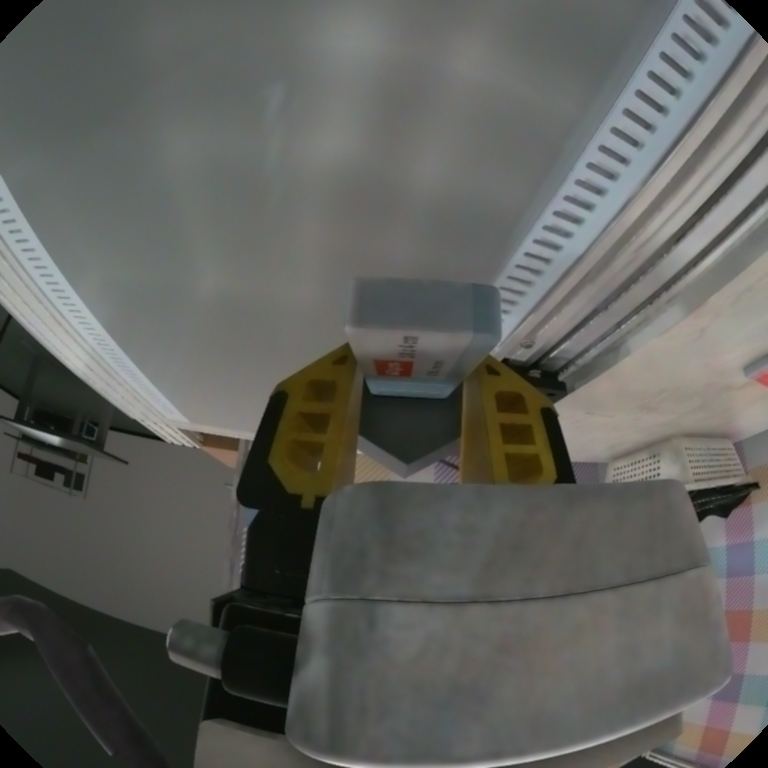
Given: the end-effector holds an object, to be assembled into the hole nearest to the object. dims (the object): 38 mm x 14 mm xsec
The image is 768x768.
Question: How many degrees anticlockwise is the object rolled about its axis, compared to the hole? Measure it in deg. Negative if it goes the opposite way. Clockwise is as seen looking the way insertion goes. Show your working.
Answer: Across its leading end, its midline runs from (373,380) to (445,385)
Matched to the hole, that would run from (373,381) to (445,384)
So it's rolled about 1° clockwise
So: -1

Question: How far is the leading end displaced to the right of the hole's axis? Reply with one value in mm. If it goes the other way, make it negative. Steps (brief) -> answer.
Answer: Leading end at (409,382), hole at (409,384)
Gap along the axis ≈ 1.5 mm
Pushed straight in, it lands at (409,384)
Its miss has a component of 0.6 px to the left
Scale that way ≈ 1.98 px/mm
Offset = 0.6 / 1.98 = 0.3 mm
So: -0.3

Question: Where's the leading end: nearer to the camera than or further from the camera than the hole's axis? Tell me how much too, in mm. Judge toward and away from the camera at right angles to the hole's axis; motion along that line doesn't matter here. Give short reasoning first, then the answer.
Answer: Leading end at (409,382), hole at (409,384)
Gap along the axis ≈ 1.5 mm
Pushed straight in, it lands at (409,384)
Its miss has a component of 0.5 px further from the camera
Scale that way ≈ 1.8 px/mm
Offset = 0.5 / 1.8 = 0.3 mm
So: further, 0.3 mm

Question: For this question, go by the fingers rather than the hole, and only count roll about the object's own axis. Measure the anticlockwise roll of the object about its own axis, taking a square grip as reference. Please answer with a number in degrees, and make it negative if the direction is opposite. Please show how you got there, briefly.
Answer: Across its leading end, its midline runs from (373,380) to (445,385)
Square in the fingers, that would run from (373,380) to (445,384)
So it's rolled about 0°
So: 0

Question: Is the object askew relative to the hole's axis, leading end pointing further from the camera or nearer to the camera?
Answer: further

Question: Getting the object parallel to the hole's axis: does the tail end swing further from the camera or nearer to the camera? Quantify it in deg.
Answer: further, 14°
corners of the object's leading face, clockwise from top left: (374,367), (445,371), (444,398), (372,394)
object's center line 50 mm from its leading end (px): (414,358)
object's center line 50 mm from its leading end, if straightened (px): (415,328)
